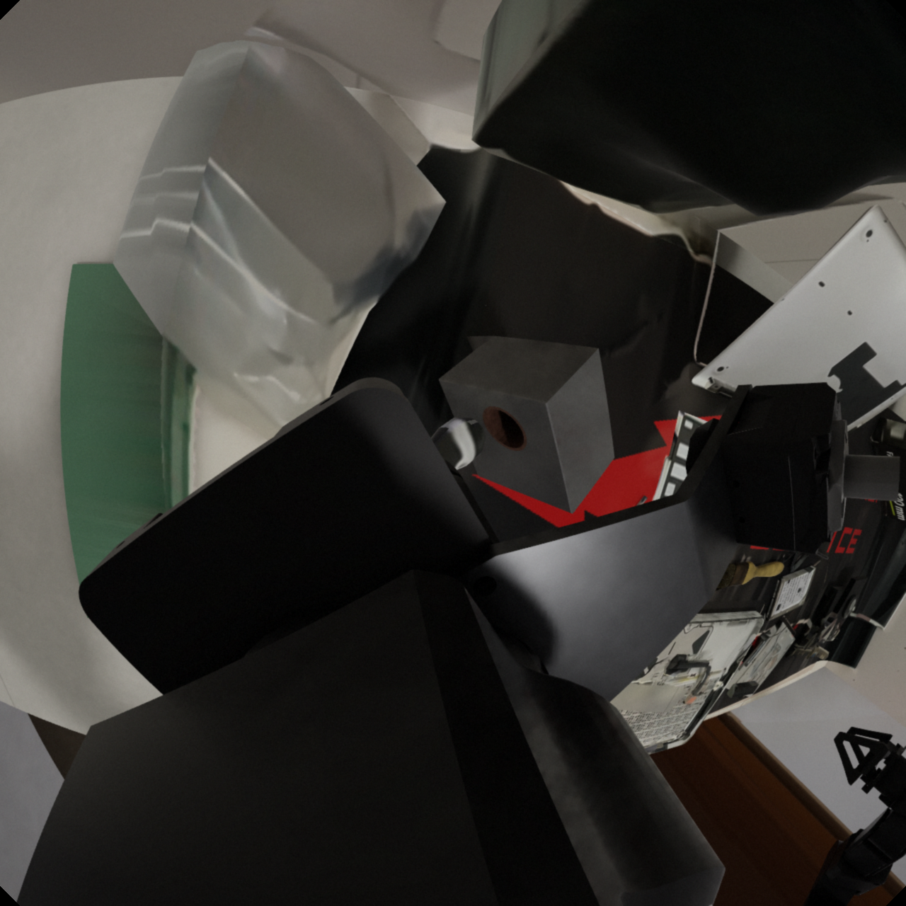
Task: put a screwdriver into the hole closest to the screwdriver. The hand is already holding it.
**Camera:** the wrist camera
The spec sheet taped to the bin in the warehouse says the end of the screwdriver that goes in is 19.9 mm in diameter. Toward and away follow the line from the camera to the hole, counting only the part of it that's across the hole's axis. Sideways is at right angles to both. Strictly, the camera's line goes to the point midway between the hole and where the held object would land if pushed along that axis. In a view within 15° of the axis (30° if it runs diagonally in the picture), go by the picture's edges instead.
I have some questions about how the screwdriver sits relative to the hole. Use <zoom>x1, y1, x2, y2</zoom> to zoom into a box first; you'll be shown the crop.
<zoom>430, 330, 570, 470</zoom>
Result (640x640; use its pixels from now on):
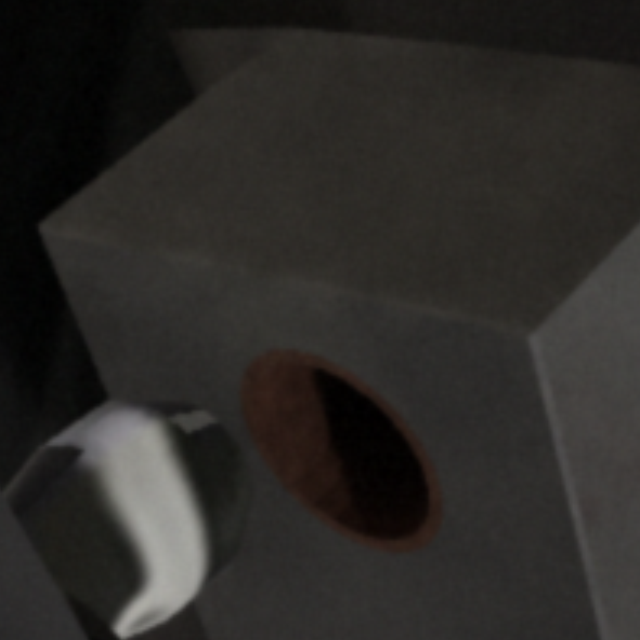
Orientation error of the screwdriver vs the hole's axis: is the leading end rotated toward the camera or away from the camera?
Away
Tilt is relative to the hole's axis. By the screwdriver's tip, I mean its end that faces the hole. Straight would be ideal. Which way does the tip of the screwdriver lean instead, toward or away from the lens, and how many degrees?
Away from the lens, 5.6°
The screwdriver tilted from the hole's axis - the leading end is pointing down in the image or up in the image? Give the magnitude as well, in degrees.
Down, 4.4°
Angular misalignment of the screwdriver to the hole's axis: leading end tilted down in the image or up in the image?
Down
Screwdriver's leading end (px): x=198, y=461
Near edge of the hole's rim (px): x=385, y=412
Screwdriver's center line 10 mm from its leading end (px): x=129, y=514
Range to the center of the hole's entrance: 19.9 cm
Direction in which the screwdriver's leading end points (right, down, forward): [0.68, -0.53, 0.50]
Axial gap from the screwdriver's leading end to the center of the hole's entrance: 12.5 mm
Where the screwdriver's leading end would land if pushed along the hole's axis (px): x=278, y=386
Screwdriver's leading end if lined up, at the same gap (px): x=261, y=529
